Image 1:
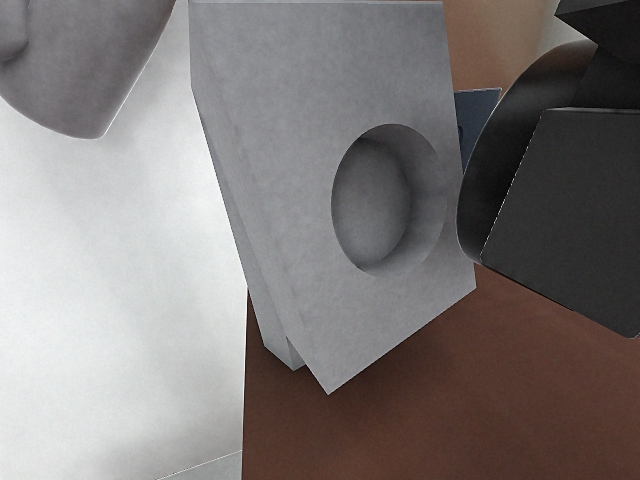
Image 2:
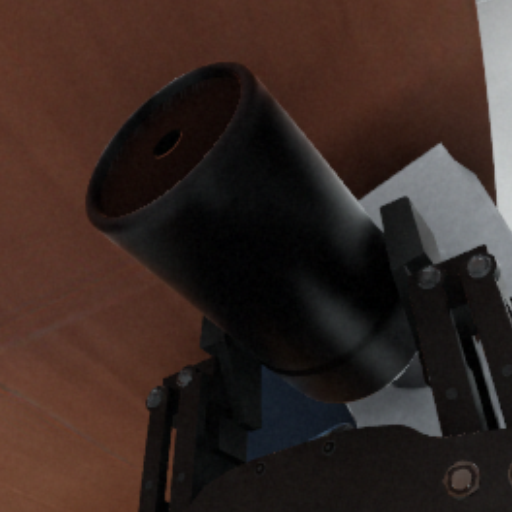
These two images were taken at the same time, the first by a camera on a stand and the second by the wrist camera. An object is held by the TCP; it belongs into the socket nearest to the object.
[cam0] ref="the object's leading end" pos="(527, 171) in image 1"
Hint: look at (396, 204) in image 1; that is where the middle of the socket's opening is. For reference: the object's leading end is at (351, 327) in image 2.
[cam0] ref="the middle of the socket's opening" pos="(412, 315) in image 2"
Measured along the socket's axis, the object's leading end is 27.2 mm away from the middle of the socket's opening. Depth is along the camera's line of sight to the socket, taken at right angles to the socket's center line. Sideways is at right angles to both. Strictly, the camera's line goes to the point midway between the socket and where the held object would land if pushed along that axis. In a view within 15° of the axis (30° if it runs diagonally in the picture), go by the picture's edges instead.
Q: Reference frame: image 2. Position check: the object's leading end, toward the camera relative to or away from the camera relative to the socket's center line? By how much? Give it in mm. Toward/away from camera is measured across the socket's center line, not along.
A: Away, 2.2 mm
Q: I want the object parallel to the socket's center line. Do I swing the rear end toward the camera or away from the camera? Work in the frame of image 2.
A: Toward
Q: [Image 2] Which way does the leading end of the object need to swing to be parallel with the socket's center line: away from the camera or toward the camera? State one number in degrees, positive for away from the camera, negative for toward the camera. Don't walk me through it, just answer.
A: 13.1
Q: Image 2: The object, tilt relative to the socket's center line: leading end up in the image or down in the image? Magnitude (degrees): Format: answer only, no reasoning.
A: Down, 11.0°
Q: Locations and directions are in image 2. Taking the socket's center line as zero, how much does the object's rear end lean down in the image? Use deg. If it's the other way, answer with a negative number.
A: -11.0
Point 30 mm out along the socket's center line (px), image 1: (513, 203)
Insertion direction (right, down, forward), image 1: [-0.45, -0.12, 0.88]
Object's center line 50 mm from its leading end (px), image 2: (240, 215)
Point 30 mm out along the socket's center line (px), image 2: (377, 290)
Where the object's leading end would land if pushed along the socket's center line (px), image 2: (386, 345)
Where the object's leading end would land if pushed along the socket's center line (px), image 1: (421, 182)
